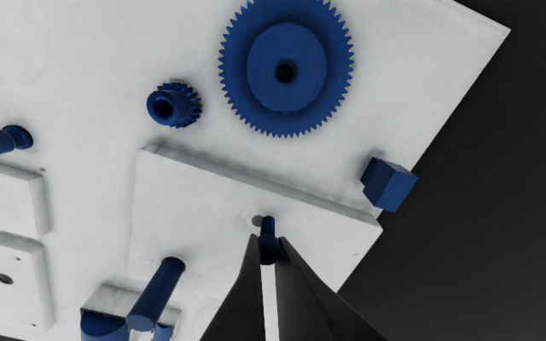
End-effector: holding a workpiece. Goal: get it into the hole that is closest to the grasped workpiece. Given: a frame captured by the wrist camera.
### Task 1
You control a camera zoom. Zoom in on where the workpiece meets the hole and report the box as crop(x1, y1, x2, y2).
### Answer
crop(230, 190, 330, 290)
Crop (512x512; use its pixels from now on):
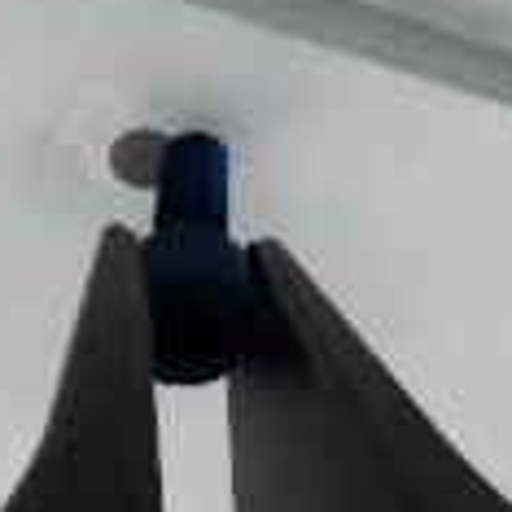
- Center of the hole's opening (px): (146, 160)
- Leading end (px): (194, 158)
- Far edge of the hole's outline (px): (143, 189)
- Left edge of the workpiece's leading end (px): (160, 154)
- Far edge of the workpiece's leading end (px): (191, 188)
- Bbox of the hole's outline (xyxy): [108, 129, 183, 189]
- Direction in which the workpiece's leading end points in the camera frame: [0.01, -0.33, 0.94]
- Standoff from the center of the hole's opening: 1.7 mm
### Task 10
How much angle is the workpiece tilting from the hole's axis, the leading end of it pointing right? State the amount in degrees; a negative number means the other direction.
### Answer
-0.3
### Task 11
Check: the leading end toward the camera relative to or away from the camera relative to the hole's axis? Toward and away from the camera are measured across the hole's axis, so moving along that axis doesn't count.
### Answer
Toward
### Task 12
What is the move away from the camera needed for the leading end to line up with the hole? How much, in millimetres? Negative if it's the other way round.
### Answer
2.3
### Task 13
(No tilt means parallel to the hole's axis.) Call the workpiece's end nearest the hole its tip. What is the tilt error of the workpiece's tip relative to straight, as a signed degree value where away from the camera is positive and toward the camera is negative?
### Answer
+4.7°
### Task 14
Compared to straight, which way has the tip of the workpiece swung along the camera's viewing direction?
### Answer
Away from the camera
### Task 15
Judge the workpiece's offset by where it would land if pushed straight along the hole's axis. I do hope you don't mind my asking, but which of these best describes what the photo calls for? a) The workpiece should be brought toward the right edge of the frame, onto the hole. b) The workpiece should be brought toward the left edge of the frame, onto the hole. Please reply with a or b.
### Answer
b
